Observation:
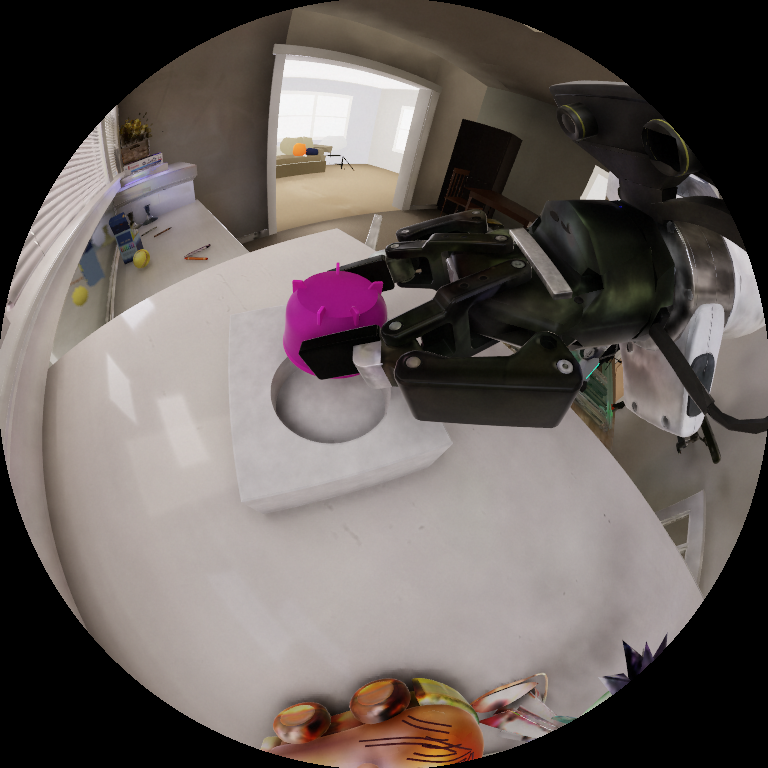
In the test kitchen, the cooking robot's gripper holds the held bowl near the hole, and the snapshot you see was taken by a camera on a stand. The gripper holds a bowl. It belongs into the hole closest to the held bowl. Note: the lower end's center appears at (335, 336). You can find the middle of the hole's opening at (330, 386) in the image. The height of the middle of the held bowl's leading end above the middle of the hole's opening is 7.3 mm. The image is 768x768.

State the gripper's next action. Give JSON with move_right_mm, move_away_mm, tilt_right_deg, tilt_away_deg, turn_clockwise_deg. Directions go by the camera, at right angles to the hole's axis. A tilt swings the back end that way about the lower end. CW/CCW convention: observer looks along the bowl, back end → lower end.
{"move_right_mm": -1.5, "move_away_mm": -29.0, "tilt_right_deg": 1, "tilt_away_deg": 0, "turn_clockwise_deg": 0}
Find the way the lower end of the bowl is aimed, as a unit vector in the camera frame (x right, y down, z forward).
[-0.16, 0.57, 0.80]
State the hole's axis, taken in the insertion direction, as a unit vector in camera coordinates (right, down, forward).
[-0.17, 0.57, 0.80]
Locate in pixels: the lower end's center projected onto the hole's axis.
(330, 378)
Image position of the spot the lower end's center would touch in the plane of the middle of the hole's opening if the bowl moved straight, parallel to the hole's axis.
(334, 345)
